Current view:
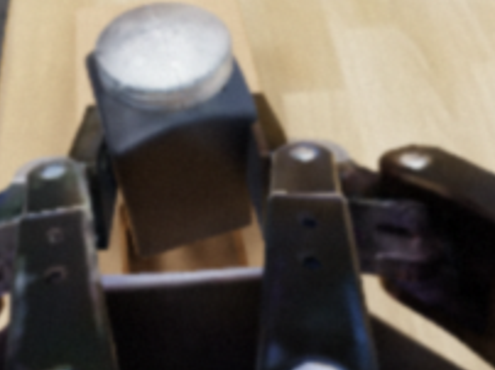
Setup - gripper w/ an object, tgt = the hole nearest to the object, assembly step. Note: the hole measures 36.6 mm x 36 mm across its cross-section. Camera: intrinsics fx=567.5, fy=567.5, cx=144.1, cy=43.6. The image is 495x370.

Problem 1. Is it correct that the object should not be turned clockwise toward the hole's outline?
No

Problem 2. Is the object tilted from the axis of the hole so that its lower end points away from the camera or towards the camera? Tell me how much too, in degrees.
Towards, 8.7°

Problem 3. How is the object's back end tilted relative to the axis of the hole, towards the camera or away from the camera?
Away

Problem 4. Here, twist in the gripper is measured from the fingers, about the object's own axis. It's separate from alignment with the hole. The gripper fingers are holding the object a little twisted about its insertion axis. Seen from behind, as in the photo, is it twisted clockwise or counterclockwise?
Counterclockwise

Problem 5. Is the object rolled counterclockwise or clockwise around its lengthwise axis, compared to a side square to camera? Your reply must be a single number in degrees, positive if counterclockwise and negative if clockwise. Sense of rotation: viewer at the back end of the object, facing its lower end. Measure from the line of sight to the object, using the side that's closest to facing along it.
13.5

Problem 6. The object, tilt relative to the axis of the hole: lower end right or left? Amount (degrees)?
Right, 0.6°

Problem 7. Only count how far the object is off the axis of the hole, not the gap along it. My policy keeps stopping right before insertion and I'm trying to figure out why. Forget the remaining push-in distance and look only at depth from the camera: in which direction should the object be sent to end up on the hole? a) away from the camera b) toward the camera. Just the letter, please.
b

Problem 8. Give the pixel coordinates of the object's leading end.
[179, 192]

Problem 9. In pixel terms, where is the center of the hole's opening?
[183, 254]

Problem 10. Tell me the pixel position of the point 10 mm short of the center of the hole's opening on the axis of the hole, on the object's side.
[182, 244]

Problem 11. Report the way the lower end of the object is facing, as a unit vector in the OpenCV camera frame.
[0.09, 0.71, 0.70]

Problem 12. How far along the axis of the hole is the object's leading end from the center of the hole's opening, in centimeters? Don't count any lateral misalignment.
0.35 cm

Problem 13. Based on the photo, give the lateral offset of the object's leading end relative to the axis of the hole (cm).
1.79 cm
